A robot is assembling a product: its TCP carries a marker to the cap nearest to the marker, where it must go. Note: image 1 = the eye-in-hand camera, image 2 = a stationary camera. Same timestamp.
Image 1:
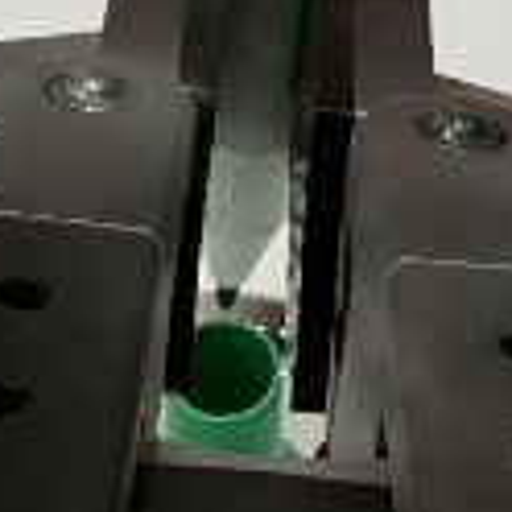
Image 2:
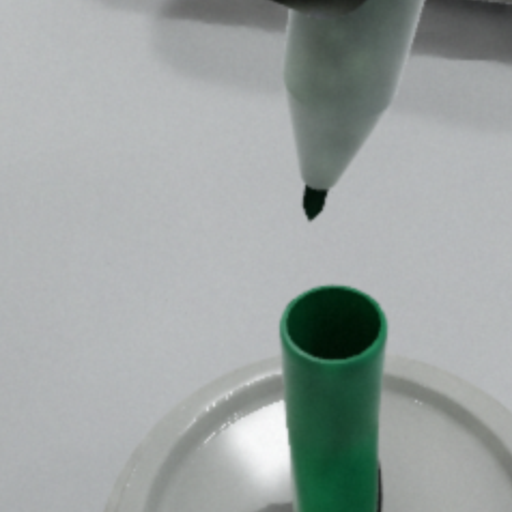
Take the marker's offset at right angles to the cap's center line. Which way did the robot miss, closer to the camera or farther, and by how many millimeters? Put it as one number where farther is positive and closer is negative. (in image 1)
-2.3 mm

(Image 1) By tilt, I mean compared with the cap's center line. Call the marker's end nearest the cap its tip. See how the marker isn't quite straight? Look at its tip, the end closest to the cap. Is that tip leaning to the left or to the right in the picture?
Left

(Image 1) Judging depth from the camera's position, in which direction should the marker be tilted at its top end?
Toward the camera's position

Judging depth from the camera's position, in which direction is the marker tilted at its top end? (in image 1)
Away from the camera's position

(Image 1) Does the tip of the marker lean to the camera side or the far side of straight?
It leans to the camera side, by 9°.
